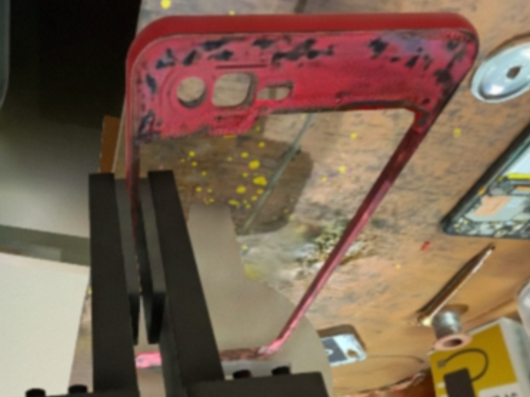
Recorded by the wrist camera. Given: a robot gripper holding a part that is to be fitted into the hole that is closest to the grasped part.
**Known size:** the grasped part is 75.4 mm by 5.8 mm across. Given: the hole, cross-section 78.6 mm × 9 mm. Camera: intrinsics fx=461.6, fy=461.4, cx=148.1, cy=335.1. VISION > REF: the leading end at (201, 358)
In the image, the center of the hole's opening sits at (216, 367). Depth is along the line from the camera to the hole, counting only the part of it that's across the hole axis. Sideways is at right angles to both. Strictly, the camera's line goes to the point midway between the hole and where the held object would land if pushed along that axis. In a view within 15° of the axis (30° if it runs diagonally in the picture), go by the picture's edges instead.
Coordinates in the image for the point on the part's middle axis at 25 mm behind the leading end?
(209, 335)

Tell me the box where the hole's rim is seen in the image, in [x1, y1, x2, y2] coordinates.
[140, 356, 293, 378]

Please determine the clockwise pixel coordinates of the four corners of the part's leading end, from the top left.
(133, 359), (265, 348), (268, 358), (134, 369)

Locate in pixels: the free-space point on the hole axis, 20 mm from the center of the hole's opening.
(223, 351)

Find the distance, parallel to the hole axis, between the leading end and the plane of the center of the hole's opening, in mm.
12 mm

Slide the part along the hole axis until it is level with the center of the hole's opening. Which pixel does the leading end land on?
(198, 367)

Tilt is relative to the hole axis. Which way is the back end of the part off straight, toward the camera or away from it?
Away from the camera, by 2°.

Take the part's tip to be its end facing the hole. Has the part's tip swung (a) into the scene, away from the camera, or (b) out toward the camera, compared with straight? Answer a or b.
b

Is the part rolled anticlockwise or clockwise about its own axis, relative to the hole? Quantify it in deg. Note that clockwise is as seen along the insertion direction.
8 degrees anticlockwise

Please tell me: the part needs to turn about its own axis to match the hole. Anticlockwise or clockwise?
clockwise

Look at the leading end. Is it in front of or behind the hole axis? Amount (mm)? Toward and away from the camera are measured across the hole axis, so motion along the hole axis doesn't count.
4 mm in front
